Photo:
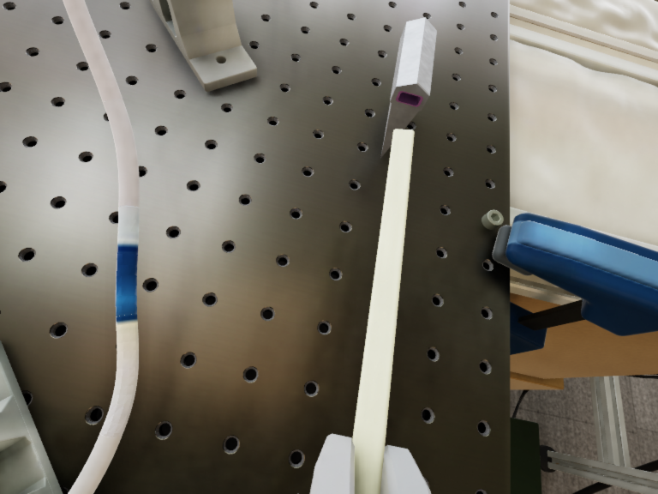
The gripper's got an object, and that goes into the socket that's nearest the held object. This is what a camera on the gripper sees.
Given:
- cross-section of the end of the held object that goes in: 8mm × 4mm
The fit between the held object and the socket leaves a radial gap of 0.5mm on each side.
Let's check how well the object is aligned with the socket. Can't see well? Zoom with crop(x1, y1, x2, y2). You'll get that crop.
crop(340, 30, 540, 230)
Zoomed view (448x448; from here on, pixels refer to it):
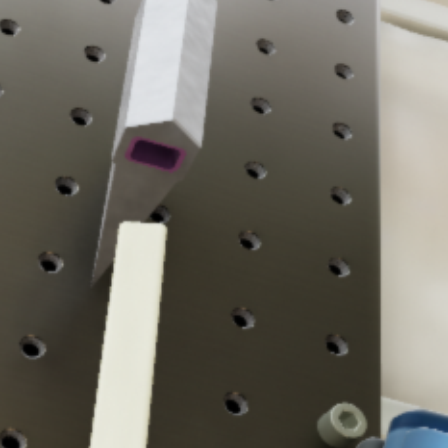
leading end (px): (142, 229)
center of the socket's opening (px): (155, 154)
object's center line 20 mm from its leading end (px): (132, 318)
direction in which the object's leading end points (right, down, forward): [0.18, -0.87, 0.46]
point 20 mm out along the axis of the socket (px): (144, 233)
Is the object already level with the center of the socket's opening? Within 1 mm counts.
no
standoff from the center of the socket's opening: 27.0 mm
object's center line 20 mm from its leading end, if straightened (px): (129, 323)
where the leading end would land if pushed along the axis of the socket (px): (158, 118)
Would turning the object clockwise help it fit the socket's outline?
Yes.
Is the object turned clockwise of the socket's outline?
No.
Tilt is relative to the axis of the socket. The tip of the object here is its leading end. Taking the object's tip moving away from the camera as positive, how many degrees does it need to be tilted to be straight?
-4°
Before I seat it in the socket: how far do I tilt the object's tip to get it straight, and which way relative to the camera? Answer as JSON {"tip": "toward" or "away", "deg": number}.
{"tip": "toward", "deg": 4}
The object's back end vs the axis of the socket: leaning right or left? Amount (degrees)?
right, 1°
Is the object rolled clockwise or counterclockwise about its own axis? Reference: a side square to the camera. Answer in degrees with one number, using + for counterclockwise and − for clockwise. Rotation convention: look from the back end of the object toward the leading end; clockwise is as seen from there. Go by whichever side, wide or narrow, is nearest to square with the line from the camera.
0
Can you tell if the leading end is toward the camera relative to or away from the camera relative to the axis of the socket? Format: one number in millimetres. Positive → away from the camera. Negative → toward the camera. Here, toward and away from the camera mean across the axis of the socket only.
-8.5
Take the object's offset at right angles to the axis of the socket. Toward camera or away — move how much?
8.5 mm away from the camera.
